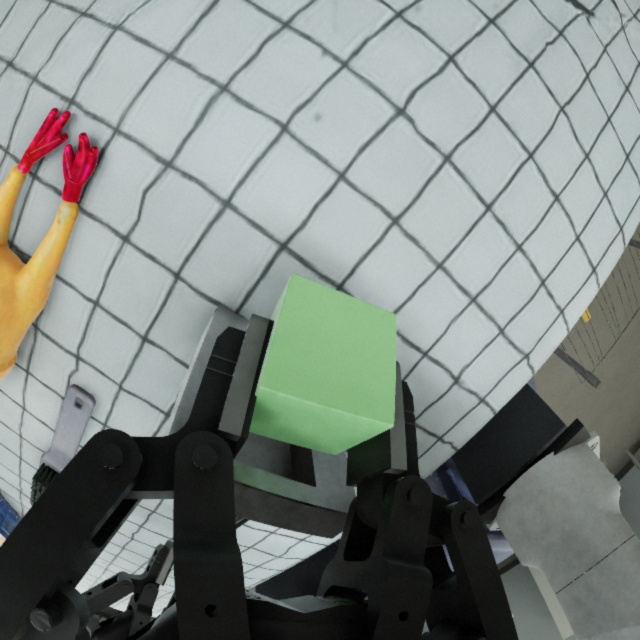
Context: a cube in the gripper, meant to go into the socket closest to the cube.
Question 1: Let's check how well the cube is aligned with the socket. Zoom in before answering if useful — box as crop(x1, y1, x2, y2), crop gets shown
crop(170, 330, 420, 580)
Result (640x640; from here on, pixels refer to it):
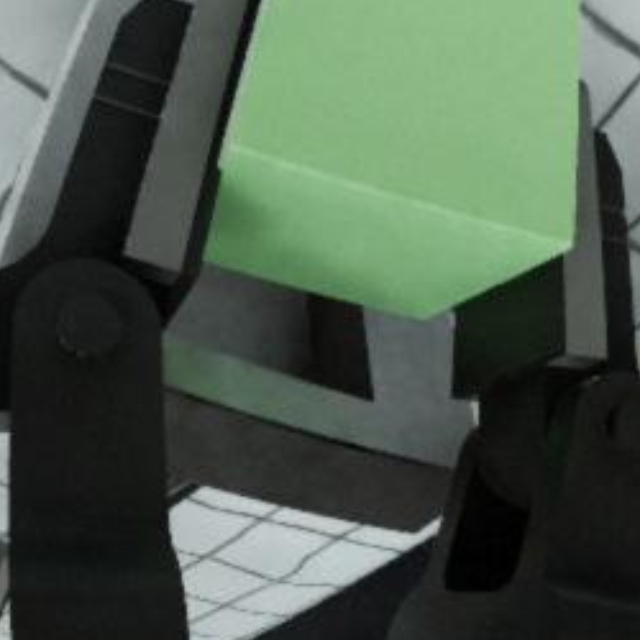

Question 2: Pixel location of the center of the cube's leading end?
x=325, y=162

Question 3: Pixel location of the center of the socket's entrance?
x=252, y=256

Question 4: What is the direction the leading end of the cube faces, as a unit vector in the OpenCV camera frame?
[-0.37, 0.54, 0.76]

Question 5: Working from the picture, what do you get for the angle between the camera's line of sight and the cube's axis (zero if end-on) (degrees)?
28

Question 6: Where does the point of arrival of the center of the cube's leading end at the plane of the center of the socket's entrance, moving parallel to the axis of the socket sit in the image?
x=251, y=255

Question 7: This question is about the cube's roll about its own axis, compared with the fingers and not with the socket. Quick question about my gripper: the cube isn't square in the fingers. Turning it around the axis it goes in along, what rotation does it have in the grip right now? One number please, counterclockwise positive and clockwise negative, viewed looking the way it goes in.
-2°

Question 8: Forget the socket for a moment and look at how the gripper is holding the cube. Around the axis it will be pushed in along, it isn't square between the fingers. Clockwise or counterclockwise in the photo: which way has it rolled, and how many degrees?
clockwise, 2 degrees

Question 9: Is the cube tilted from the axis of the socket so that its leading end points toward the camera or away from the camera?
away

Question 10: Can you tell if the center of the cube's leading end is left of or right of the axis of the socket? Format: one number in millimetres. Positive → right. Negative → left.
-0.3
